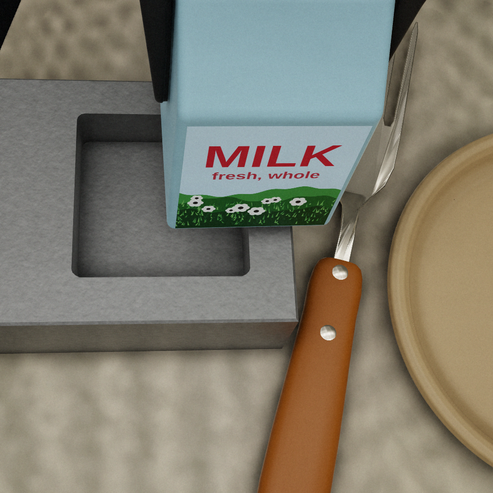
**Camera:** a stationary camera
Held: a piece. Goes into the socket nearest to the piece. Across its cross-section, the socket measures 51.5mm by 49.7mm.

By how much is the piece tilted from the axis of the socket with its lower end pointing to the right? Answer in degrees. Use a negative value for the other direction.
-1
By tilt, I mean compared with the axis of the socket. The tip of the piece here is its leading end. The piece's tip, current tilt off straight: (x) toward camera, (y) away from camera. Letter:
x
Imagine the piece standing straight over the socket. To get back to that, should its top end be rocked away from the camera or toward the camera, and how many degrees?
Toward the camera, 5 degrees.
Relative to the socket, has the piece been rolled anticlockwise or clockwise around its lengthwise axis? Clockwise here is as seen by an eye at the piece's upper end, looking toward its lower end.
anticlockwise
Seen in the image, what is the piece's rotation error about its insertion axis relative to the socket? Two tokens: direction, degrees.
anticlockwise 2
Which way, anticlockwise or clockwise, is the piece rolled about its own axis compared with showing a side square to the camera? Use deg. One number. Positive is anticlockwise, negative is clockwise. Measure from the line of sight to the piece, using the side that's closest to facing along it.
17
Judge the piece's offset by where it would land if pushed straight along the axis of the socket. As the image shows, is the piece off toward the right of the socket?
Yes
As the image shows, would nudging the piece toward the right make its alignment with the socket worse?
Yes
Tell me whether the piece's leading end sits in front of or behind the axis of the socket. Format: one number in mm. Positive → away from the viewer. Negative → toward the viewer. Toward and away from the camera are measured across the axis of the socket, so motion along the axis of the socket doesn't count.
13.4
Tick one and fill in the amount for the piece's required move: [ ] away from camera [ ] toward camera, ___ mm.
Toward camera, 13.4 mm
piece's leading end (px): (242, 155)
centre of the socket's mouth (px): (161, 192)
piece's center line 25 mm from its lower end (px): (254, 106)
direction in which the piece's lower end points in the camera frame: [-0.13, 0.42, 0.90]
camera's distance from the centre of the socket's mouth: 23.1 cm
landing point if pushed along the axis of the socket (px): (241, 160)
